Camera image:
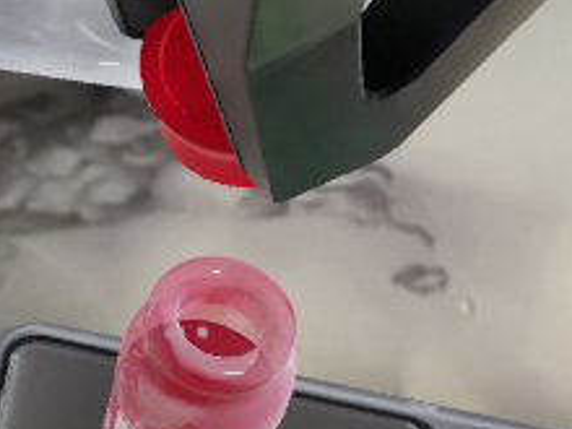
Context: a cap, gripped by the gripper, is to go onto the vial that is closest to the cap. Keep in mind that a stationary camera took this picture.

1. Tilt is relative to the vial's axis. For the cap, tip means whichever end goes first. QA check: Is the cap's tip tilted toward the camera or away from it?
The tip is tilted 10° away from the camera.

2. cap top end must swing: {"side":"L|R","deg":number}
{"side":"R","deg":9}

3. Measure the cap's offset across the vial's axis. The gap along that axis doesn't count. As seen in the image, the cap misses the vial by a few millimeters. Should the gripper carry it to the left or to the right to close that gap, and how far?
To the right, 3.5 mm

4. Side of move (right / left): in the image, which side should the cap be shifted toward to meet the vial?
Right

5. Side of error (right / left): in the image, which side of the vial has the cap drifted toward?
Left

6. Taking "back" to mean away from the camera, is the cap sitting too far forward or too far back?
too far forward

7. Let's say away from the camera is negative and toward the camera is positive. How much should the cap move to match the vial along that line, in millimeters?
-1.5 mm

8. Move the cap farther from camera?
Yes
